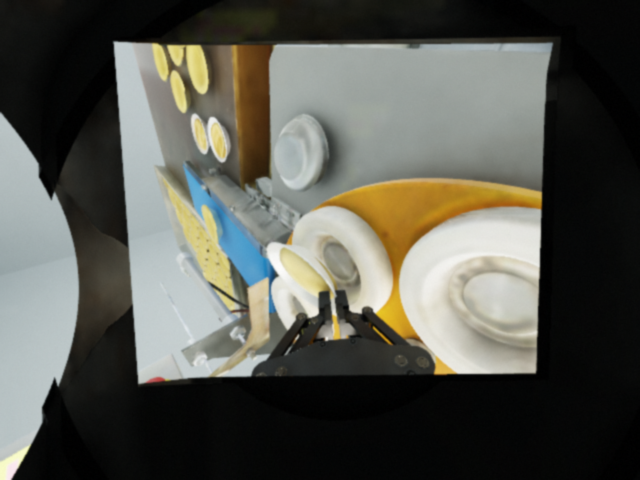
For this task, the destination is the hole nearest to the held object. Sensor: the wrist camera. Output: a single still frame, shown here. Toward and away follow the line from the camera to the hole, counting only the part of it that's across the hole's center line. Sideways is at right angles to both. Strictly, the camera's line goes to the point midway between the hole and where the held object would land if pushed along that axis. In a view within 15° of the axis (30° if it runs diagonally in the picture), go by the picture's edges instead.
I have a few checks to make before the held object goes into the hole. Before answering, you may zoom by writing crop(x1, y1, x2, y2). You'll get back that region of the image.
crop(250, 200, 400, 350)
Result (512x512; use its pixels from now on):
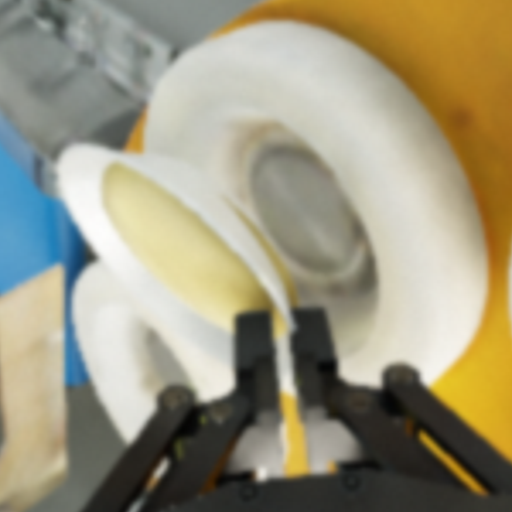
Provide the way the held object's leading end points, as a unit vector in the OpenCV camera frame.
[0.61, -0.62, 0.49]
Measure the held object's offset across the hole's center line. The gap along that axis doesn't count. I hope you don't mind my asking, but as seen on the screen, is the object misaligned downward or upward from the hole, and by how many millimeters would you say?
Upward, 9.6 mm
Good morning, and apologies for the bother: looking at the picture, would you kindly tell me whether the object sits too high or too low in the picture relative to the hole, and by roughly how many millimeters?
Too high, by 9.6 mm
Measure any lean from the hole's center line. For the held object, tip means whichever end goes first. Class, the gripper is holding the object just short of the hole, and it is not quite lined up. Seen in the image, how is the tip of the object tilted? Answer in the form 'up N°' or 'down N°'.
up 16.8°
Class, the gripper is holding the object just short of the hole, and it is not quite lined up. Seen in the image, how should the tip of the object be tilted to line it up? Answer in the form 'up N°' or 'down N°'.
down 16.8°
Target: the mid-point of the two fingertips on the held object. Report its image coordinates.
[279, 314]
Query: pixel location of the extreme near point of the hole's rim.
[350, 196]
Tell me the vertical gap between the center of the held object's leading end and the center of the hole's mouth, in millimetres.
13.6
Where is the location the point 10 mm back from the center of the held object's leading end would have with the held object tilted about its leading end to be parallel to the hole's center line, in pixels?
[178, 244]
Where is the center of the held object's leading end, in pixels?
[209, 227]
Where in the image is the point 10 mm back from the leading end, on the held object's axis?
[183, 256]
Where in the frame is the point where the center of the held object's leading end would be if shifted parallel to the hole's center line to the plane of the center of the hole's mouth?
[248, 206]
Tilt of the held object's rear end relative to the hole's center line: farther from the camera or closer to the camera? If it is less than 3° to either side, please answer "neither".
farther
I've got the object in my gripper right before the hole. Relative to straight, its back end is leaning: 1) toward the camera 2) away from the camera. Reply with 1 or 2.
2
